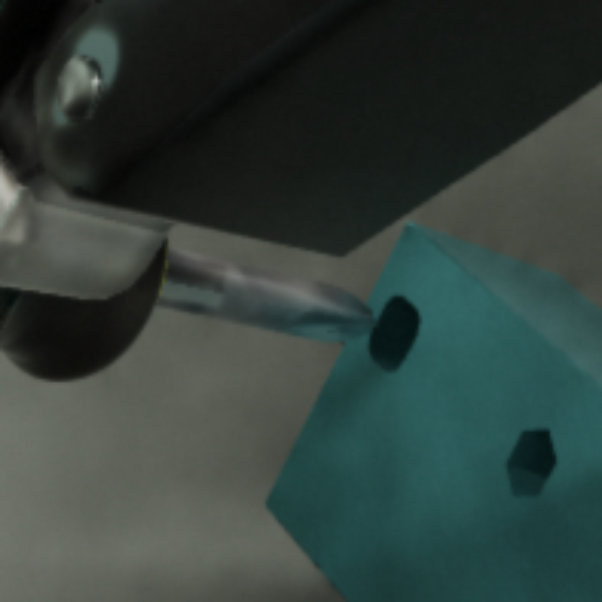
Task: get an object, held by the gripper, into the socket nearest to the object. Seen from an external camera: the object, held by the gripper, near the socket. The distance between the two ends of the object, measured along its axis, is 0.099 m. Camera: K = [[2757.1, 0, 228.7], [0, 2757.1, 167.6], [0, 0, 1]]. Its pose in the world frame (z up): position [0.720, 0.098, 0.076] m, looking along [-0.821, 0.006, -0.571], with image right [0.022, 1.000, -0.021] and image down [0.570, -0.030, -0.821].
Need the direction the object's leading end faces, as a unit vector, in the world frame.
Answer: [-0.43, 0.71, -0.55]
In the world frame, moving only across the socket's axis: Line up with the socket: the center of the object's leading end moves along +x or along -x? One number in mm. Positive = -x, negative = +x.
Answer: -1
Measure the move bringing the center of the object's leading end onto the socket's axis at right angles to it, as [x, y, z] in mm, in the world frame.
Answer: [0.7, 0.2, 0.0]
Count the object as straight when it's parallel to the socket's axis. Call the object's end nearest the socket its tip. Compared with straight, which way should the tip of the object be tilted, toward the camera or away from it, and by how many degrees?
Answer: Toward the camera, 11°
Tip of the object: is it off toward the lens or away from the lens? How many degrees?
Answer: Away from the lens, 11°
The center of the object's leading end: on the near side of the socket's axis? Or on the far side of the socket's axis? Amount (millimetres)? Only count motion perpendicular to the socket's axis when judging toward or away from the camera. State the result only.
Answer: far side, 1 mm
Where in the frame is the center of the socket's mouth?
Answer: (394, 333)
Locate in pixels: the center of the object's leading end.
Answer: (368, 322)
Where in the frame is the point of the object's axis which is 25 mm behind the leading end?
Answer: (200, 284)
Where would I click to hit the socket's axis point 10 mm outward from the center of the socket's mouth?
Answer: (320, 309)
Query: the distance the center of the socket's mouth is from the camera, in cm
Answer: 29.8 cm
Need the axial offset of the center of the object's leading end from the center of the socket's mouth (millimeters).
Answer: 3 mm
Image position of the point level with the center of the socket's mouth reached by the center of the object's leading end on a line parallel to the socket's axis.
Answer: (391, 329)
